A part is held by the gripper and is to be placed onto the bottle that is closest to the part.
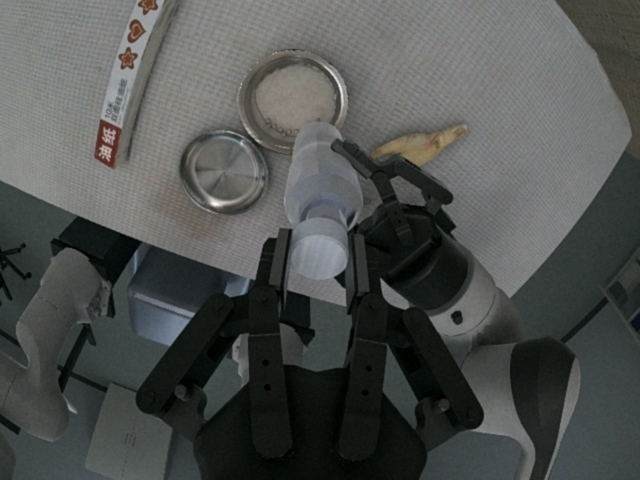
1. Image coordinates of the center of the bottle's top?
[326, 233]
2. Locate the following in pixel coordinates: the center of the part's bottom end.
[319, 240]
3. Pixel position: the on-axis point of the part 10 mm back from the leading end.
[319, 252]
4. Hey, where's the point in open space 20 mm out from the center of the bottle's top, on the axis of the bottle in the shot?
[328, 254]
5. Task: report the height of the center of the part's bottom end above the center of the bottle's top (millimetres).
9.6
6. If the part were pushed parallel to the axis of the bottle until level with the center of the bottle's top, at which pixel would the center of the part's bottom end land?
[319, 230]
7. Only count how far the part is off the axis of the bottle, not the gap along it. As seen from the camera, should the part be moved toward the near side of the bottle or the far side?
far
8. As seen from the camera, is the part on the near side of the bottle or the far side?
near
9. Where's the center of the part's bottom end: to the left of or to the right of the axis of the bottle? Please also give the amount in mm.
3.9 mm left
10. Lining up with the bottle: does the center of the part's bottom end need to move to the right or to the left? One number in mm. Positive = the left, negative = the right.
-3.9
